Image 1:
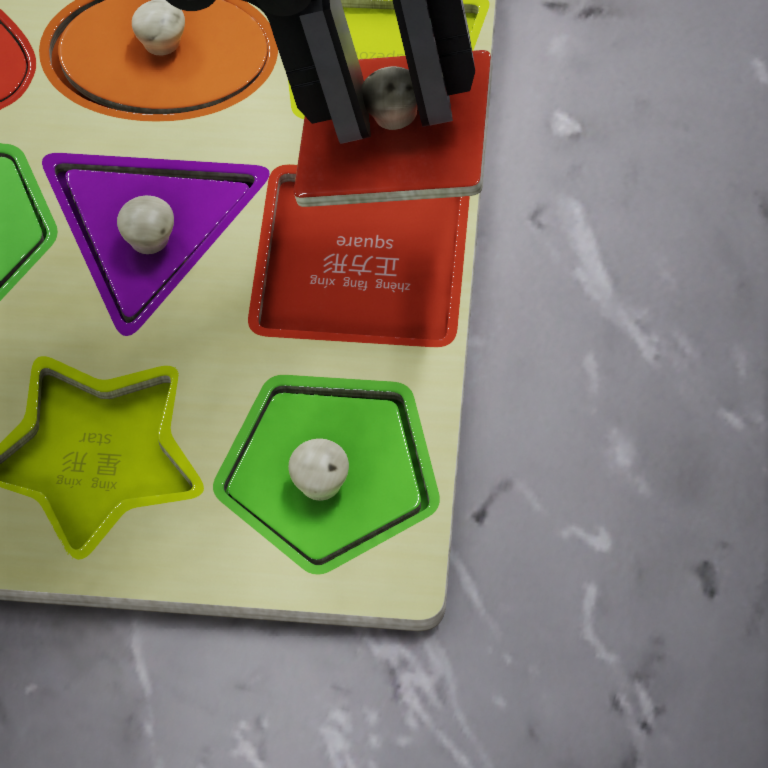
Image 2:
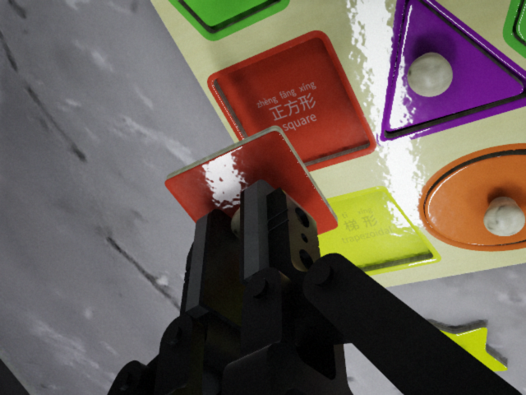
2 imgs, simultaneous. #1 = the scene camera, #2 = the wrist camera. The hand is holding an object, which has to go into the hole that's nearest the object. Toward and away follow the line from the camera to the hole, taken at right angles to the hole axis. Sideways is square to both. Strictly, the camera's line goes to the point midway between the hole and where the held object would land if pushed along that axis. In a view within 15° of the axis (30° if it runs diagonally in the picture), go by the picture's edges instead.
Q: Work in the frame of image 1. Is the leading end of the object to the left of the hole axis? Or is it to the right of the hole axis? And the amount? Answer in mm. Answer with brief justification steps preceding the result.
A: Leading end at [396, 132], hole at [360, 253]
Gap along the axis ≈ 36.6 mm
Pushed straight in, it lands at [400, 224]
Its miss has a component of 41.0 px to the right
Scale that way ≈ 4.22 px/mm
Offset = 41.0 / 4.22 = 9.7 mm
=> 9.7 mm right
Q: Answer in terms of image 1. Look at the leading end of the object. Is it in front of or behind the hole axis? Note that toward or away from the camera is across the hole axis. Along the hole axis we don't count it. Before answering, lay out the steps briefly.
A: Image 1: leading end at [396, 132], hole at [360, 253]
Image 2: leading end at [253, 198], hole at [290, 113]
Let g be the gap along the axis, d the offset away from image 1's camera, and s the offset to the right in image 1
s ≈ 9.7 mm
In image 1 it looks 26.4 mm out along the axis: 0.55 g + 0.83 d - 0.01 s = 26.4
In image 2 it looks 1.6 mm across the axis (right is positive): 0.86 d - 0.51 s = 1.6
Solving: g = 36.7 mm, d = 7.6 mm
=> behind
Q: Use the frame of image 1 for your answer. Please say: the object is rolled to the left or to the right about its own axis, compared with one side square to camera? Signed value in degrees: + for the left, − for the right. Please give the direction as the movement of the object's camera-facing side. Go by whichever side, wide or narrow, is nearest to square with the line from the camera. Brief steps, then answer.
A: Across its leading end, its midline runs from [305, 139] to [488, 125]
Square to the camera, that would run from [306, 157] to [486, 107]
So it's rolled about 16° to the left
=> 16
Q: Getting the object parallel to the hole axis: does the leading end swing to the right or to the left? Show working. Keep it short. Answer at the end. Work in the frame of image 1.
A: Leading end at [396, 132]
10 mm back along its center line: [387, 101]
If it were straight, that would be at [395, 105]
The difference has a component of 7.1 px to the left
At about 4.56 px/mm, that's 7.1 / 4.56 = 1.6 mm
Its rear end leans asin(1.6 / 10) = 9° that way, so its leading end points to the right
=> left
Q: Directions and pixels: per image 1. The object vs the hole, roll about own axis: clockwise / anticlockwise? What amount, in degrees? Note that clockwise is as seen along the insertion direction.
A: 1° anticlockwise
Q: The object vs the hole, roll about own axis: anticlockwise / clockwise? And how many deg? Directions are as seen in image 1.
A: 1° anticlockwise
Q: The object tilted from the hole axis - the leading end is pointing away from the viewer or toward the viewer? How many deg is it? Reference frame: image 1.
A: 8° toward
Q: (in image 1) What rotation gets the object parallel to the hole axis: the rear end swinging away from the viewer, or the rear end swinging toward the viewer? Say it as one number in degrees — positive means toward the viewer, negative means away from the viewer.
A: 8
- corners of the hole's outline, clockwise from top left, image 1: [278, 171], [462, 182], [447, 340], [256, 327]
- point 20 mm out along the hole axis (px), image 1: [357, 205]
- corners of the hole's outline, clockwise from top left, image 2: [210, 80], [320, 34], [372, 147], [266, 179]
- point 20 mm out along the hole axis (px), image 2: [276, 142]
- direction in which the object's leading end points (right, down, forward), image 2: [0.07, -0.61, 0.79]
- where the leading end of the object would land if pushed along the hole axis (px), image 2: [281, 141]
